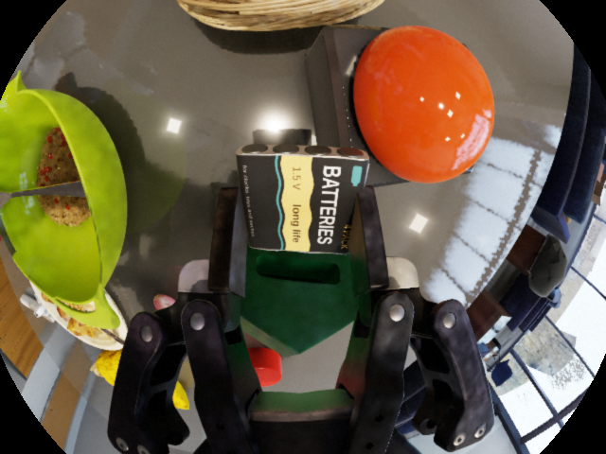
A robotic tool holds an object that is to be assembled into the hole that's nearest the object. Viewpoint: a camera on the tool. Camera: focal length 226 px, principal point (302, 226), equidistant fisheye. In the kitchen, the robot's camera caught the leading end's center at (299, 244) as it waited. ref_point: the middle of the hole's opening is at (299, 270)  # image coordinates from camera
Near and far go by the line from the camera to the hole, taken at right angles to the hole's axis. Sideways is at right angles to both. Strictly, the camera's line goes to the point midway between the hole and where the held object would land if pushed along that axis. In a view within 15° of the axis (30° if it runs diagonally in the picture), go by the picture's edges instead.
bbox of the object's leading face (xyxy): [246, 233, 352, 256]
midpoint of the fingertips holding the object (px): (299, 192)
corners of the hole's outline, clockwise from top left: (257, 253), (338, 263), (340, 285), (255, 276)
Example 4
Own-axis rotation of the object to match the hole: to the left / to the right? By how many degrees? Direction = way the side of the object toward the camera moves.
right, 6°
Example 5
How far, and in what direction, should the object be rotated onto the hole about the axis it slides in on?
6 degrees counterclockwise
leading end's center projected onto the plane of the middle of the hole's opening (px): (287, 268)
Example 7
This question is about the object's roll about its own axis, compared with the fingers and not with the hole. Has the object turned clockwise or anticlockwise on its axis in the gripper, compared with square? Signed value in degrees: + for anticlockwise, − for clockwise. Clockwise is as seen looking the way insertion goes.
-5
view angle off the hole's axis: 29°
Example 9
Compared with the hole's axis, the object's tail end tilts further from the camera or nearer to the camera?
further
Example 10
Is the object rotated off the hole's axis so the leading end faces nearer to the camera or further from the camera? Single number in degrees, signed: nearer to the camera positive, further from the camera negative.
9
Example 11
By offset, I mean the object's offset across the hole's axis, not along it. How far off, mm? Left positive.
6.3 mm
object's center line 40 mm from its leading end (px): (301, 156)
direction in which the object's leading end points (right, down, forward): [-0.02, 0.79, 0.61]
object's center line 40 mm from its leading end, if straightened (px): (334, 178)
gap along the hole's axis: 25.5 mm
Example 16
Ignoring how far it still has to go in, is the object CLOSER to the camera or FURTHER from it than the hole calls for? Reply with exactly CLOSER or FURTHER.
CLOSER
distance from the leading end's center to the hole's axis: 7.1 mm
